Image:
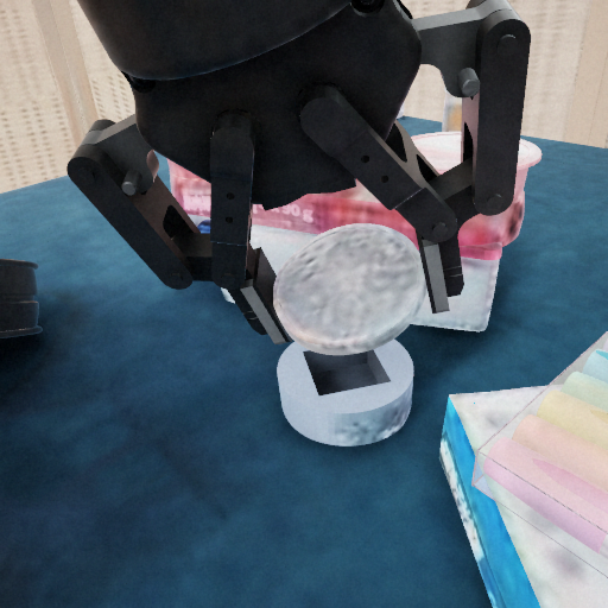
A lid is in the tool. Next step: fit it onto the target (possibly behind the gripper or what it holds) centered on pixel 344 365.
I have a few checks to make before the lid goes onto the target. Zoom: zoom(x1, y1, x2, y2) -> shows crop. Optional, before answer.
zoom(230, 170, 500, 440)
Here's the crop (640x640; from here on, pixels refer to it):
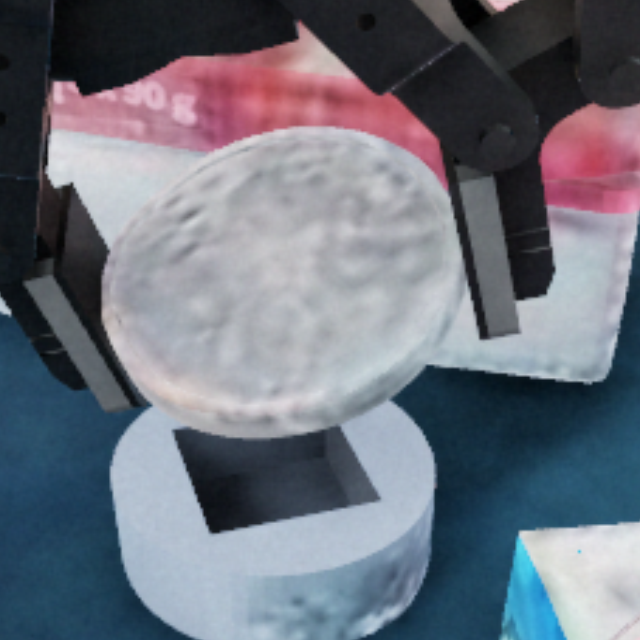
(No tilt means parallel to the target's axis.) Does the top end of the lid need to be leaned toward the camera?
No
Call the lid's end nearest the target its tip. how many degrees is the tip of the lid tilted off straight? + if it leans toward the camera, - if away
-20°
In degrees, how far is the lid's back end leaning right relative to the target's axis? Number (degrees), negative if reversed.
-14
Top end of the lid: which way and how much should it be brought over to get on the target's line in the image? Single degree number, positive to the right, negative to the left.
14°
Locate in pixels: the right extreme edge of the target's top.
[436, 459]
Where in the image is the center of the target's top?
[271, 462]
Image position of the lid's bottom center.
[282, 285]
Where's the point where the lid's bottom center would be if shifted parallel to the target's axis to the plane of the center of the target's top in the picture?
[286, 460]
